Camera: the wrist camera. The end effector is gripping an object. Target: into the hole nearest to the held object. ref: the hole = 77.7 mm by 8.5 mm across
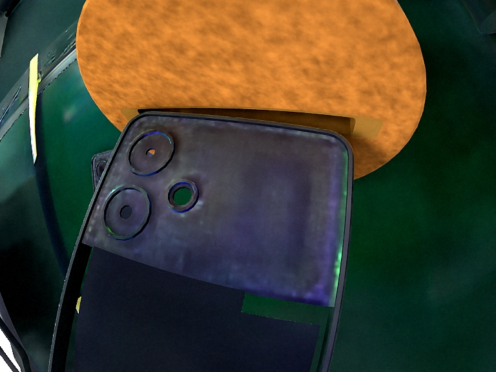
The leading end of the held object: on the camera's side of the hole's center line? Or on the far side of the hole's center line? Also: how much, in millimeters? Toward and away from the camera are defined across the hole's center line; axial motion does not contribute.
camera's side, 0.4 mm
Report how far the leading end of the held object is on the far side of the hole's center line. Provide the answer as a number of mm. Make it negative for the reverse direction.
-0.4
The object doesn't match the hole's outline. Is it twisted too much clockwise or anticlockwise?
clockwise
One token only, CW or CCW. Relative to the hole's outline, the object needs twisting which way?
CCW
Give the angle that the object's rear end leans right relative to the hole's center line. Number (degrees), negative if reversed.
-1
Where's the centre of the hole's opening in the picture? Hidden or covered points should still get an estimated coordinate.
(235,116)
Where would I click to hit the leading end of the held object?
(233,122)
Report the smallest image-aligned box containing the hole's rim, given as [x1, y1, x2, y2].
[136, 109, 356, 134]
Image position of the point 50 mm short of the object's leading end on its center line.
(190,279)
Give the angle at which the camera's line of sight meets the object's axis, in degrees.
54°
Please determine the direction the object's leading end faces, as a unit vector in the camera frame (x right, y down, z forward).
[0.21, -0.90, 0.38]
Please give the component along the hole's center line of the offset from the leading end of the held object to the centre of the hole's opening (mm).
2.5 mm
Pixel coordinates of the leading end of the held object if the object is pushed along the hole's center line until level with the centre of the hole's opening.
(235,116)
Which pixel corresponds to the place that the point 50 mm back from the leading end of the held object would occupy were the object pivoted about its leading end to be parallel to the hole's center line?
(192,279)
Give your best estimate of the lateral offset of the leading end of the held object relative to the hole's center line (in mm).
0.4 mm
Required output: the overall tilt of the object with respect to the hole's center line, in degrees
1°
